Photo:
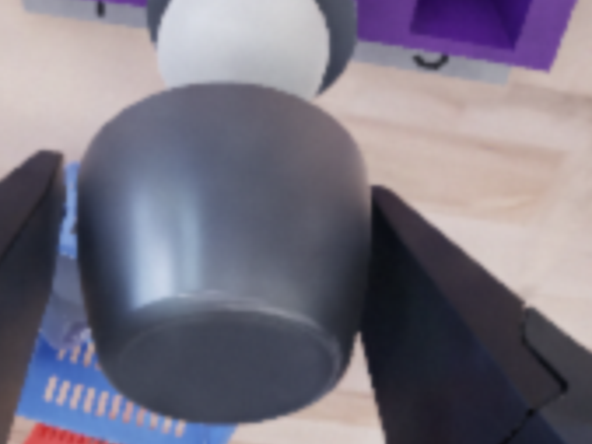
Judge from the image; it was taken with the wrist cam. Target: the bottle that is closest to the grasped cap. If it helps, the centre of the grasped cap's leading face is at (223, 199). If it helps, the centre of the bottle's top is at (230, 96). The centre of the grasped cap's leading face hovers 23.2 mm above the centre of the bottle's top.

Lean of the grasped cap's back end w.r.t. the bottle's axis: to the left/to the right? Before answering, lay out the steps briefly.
Leading end at (223, 199)
30 mm back along its center line: (225, 366)
If it were straight, that would be at (188, 363)
The difference has a component of 36.5 px to the right
At about 8.05 px/mm, that's 36.5 / 8.05 = 4.5 mm
Its back end leans asin(4.5 / 30) = 9° that way, so its leading end points to the left
So: Right
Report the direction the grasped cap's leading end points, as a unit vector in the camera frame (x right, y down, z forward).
[-0.03, -0.58, 0.81]
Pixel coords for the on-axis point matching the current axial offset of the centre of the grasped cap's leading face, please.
(209, 185)
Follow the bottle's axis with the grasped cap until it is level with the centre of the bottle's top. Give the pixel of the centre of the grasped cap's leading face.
(241, 109)
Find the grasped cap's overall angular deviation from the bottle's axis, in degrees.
9 deg
